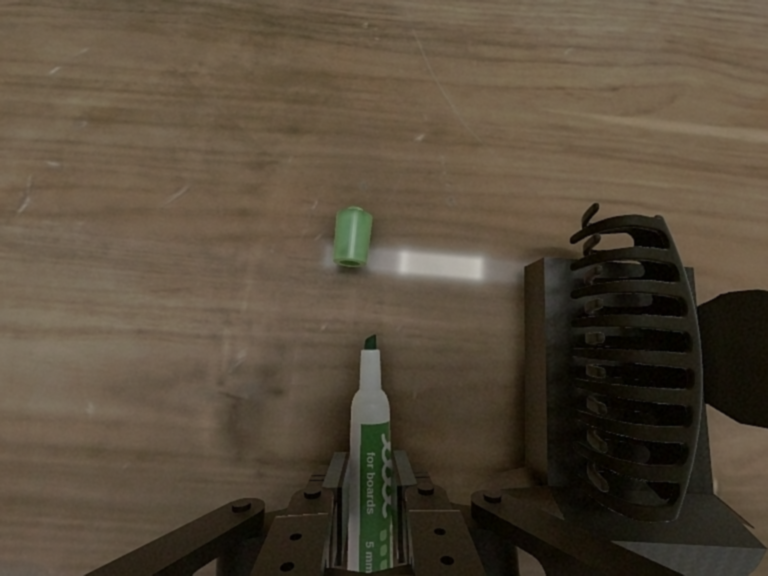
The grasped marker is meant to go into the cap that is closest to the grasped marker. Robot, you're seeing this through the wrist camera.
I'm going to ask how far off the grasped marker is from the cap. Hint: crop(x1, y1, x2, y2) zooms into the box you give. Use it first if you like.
crop(280, 210, 480, 410)
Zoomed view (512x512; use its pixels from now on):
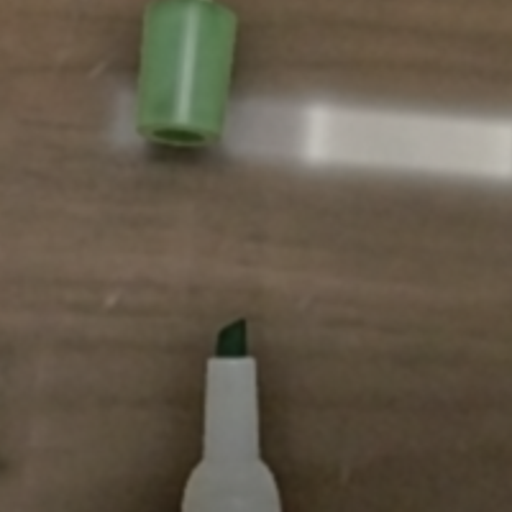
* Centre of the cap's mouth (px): (178, 135)
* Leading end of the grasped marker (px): (236, 318)
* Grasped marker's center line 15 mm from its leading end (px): (236, 409)
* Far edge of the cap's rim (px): (179, 141)
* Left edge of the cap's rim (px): (152, 133)
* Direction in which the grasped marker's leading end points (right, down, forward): [-0.01, -0.99, 0.16]
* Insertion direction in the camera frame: [0.08, -0.98, 0.16]
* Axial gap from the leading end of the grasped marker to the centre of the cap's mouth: 3.17 cm
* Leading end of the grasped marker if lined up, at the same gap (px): (160, 312)
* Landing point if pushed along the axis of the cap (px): (252, 136)

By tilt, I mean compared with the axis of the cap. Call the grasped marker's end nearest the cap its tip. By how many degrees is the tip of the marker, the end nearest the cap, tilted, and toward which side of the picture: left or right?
5° to the left

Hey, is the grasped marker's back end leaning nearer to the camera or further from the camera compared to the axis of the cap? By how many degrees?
0°

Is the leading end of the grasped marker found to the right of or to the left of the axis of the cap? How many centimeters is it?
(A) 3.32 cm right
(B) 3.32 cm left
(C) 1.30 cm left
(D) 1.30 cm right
D

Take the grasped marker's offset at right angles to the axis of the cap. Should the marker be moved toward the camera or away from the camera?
away from the camera
